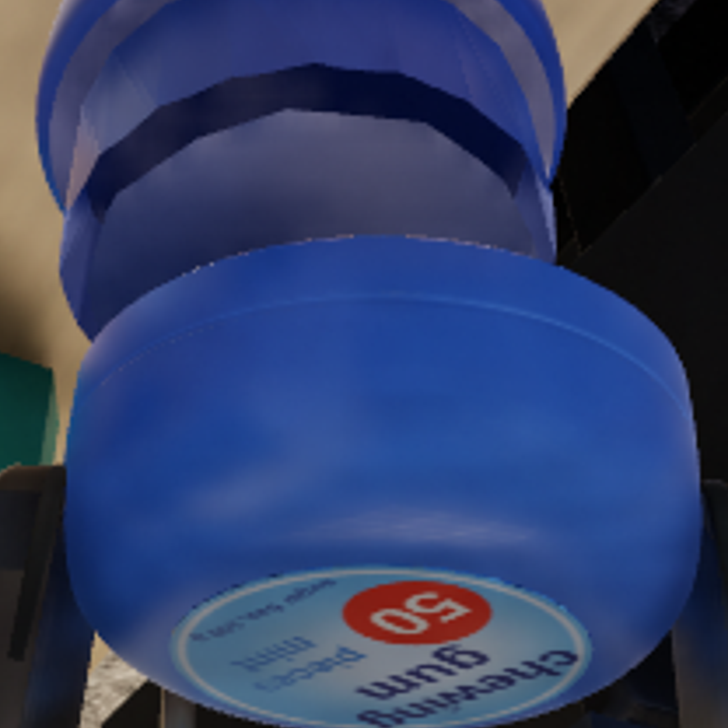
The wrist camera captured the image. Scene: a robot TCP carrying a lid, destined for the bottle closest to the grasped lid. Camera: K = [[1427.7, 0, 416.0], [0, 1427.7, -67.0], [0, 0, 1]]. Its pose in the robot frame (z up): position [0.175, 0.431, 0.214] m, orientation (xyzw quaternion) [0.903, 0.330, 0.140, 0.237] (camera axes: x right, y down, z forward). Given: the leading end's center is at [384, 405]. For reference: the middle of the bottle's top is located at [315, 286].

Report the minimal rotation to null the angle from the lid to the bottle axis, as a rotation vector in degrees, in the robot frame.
[-12, -5, 0]
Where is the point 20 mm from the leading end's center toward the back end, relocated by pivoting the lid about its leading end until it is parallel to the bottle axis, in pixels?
[404, 612]
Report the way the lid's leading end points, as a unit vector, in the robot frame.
[-0.08, 0.21, -0.97]
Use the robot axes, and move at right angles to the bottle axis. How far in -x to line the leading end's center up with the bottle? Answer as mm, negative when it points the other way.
6
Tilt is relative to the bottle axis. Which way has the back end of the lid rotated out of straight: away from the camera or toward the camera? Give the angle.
Away from the camera, 12°
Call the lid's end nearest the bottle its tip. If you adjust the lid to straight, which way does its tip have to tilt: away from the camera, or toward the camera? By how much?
Away from the camera, 12 degrees
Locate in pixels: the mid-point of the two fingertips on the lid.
[386, 481]
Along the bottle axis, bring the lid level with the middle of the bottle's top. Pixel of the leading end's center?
[374, 305]
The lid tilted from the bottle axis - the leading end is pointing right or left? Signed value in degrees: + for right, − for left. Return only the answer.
5
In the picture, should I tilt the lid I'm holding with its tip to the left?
Yes
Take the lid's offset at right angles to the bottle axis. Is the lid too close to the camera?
No.
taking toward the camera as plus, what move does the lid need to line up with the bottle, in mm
+3 mm
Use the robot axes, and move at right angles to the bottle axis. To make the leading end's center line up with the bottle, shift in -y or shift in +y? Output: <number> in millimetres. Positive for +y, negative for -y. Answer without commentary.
-1
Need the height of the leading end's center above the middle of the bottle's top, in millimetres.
12 mm
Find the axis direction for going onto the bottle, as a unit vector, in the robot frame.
[0.00, 0.00, -1.00]
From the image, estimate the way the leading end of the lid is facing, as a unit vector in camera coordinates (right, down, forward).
[-0.01, -0.69, 0.72]
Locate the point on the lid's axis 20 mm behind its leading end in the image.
[383, 640]
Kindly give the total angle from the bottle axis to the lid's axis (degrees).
13°
